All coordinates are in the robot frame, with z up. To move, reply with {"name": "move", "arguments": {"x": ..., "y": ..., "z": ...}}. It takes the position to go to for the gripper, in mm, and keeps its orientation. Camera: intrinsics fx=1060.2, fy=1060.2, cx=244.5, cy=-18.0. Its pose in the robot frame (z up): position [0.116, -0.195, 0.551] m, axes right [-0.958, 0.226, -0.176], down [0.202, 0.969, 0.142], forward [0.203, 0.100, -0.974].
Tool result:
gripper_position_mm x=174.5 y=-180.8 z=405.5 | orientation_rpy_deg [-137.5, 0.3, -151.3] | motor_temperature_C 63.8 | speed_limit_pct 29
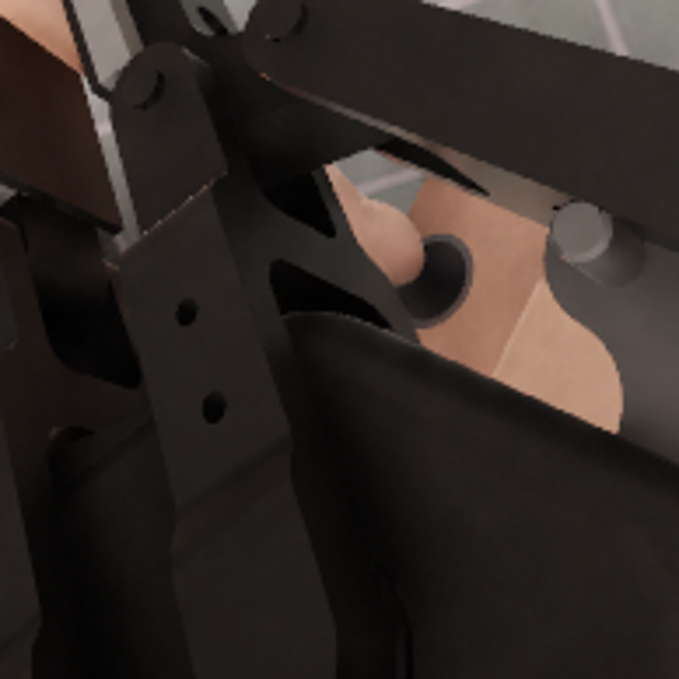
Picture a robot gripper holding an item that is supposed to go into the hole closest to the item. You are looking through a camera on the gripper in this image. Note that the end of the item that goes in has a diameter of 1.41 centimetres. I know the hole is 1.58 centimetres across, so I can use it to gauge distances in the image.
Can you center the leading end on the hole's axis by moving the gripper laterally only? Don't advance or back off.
{"name": "move", "arguments": {"x": 172.0, "y": -180.1, "z": 408.5}}
